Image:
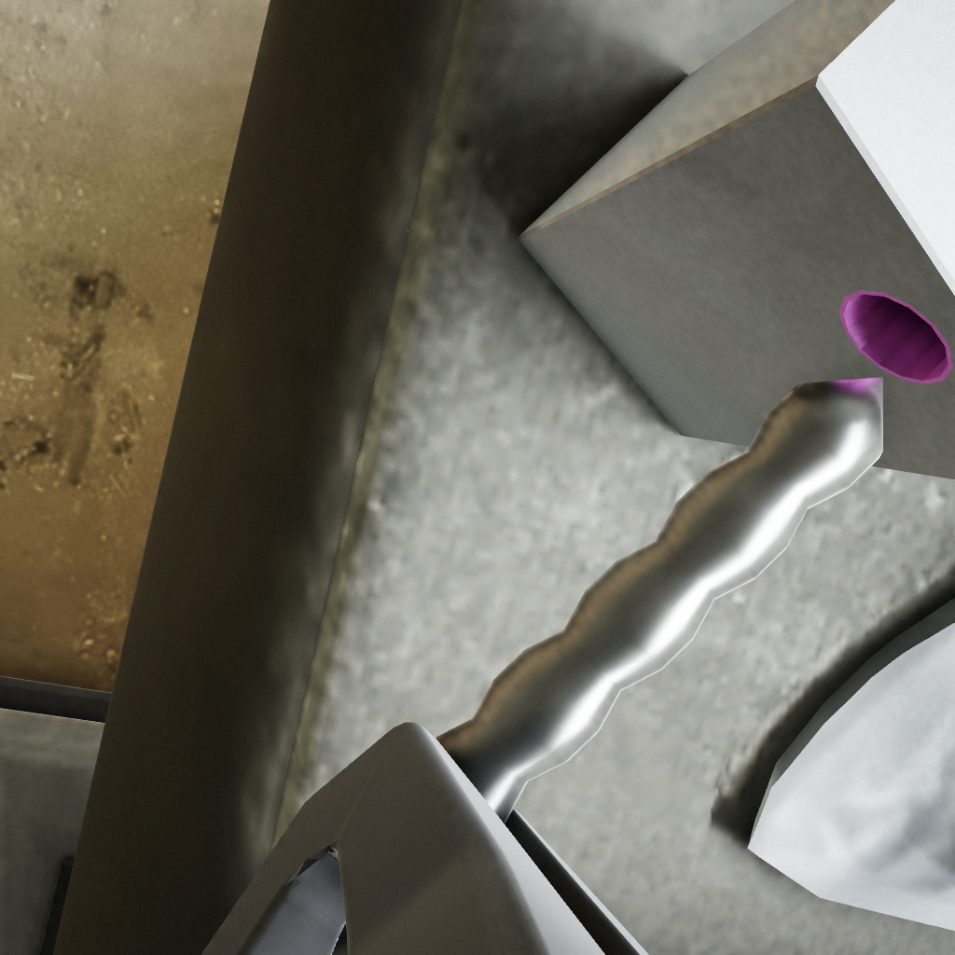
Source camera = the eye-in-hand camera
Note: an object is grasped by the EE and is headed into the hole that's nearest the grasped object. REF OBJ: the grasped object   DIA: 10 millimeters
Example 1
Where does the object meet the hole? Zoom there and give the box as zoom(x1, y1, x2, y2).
zoom(375, 60, 955, 640)
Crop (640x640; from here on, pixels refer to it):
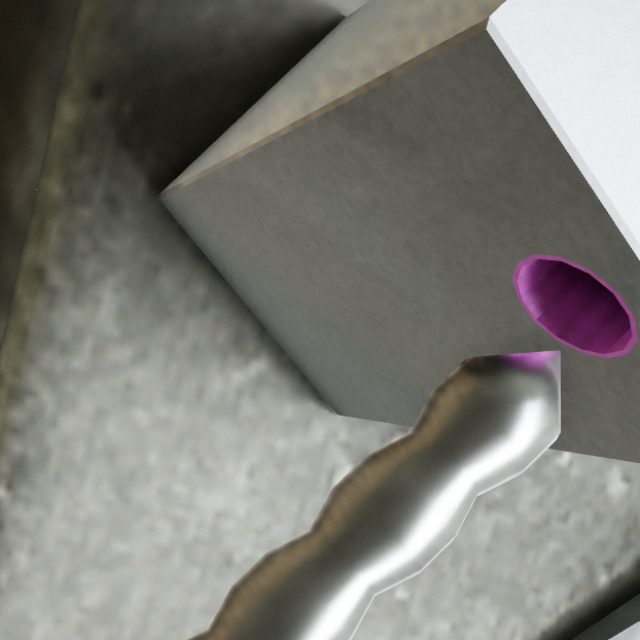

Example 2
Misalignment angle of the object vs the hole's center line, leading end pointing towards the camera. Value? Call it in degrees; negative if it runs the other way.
4

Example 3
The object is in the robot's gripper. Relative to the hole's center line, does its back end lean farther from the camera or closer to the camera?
Farther

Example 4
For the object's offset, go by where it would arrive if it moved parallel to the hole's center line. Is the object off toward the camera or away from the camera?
toward the camera

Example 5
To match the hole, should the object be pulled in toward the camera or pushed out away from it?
Pushed out
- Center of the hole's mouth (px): [572, 307]
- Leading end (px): [560, 350]
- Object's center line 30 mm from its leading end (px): [307, 596]
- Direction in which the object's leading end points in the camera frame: [0.72, -0.70, 0.01]
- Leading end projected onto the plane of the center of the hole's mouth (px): [621, 287]
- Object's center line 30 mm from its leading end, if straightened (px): [316, 601]
